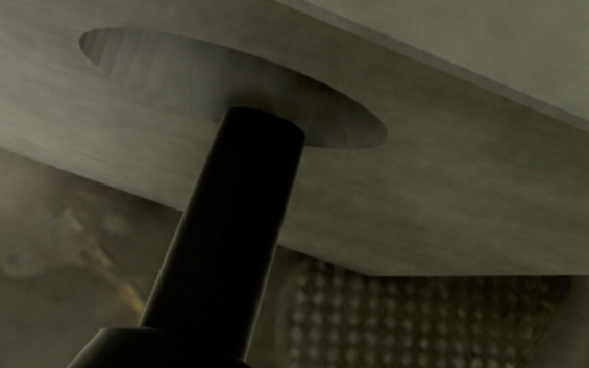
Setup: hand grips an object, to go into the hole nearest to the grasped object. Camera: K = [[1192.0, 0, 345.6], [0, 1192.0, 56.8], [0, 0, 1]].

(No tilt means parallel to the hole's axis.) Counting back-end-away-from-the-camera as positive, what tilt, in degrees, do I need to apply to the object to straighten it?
6 degrees
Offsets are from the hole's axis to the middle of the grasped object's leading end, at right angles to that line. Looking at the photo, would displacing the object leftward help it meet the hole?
Yes
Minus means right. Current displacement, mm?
-3.3 mm
